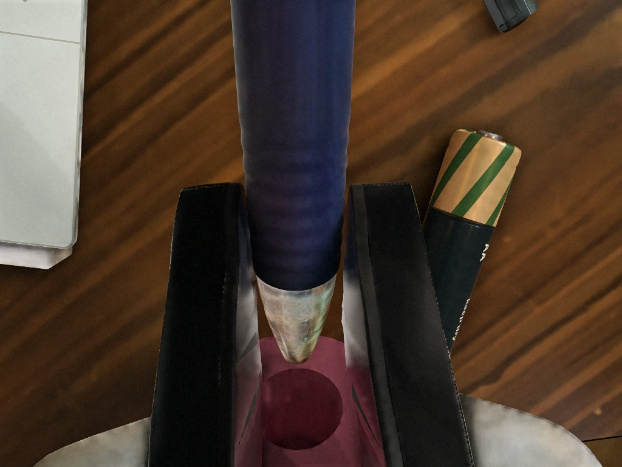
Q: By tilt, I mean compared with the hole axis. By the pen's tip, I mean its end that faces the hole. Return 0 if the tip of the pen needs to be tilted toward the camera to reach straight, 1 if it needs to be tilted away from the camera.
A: 0

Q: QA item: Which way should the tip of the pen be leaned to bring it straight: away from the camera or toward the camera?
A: The tip should be leaned 4° toward the camera.

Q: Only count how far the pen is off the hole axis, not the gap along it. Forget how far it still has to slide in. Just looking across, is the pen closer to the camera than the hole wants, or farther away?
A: farther away

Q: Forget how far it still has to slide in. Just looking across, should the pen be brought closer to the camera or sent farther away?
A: closer

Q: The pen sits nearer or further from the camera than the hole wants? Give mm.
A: Further, 6.9 mm.
